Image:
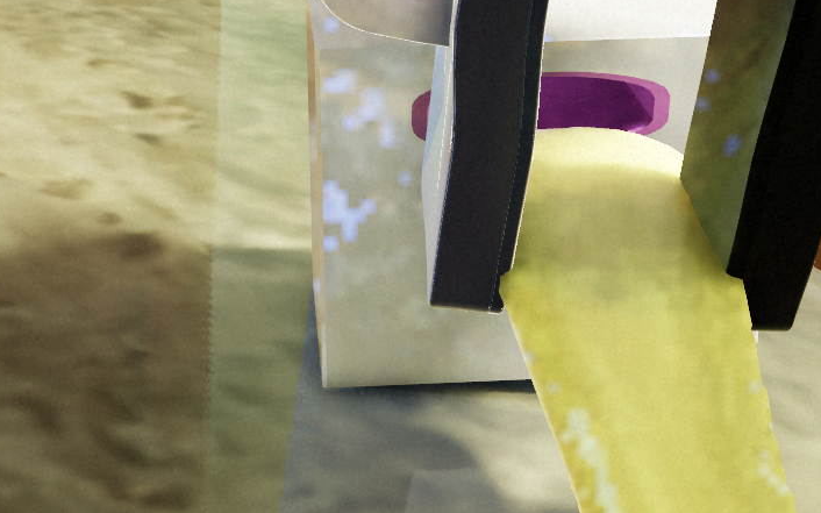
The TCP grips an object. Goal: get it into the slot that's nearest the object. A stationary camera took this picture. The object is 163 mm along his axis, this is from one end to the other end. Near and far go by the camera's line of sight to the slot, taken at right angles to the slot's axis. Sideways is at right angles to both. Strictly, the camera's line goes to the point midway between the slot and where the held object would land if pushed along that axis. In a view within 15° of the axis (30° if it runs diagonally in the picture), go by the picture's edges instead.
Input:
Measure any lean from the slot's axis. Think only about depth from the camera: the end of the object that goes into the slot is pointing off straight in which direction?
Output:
Away from the camera

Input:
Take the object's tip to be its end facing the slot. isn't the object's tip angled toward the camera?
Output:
no

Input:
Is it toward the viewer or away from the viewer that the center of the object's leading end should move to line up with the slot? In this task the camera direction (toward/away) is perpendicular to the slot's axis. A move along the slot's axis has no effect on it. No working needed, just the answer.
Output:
away

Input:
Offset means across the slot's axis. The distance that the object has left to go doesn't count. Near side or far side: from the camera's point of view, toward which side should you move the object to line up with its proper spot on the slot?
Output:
Far side

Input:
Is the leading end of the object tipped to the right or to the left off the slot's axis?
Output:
right

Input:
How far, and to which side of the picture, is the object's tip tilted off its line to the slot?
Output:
2° to the right

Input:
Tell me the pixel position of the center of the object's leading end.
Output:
(568, 135)

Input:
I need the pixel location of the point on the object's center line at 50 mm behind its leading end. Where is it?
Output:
(658, 343)

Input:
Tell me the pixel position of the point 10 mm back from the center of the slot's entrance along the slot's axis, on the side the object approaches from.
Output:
(556, 141)

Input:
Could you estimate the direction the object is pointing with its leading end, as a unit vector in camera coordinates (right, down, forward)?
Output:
[-0.01, -0.34, 0.94]

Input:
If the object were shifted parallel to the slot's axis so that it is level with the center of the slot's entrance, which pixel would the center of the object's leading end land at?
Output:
(540, 85)
